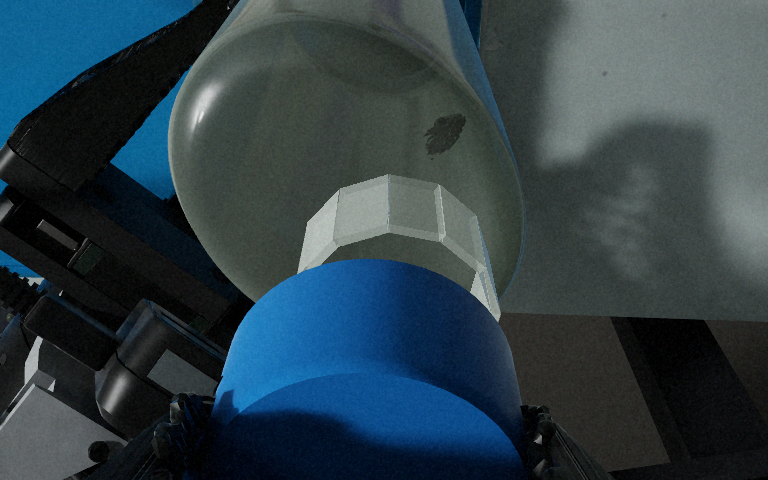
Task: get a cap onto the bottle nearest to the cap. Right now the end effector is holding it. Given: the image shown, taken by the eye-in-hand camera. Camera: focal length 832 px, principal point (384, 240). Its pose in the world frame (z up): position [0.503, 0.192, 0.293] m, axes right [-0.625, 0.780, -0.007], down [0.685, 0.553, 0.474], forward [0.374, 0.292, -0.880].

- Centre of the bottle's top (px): (394, 318)
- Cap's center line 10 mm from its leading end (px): (368, 435)
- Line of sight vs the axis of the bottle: 33.7°
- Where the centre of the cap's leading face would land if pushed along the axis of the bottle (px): (373, 306)
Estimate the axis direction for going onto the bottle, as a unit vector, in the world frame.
[0.00, 0.00, -1.00]
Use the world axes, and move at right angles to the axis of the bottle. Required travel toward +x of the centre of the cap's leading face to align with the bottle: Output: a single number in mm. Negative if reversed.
-0.3
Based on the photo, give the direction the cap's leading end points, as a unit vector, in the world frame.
[0.00, 0.01, -1.00]
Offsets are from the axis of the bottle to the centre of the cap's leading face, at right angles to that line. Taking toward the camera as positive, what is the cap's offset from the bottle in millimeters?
2.1 mm
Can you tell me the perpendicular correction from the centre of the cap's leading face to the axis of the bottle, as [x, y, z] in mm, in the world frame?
[-0.3, 3.8, 0.0]
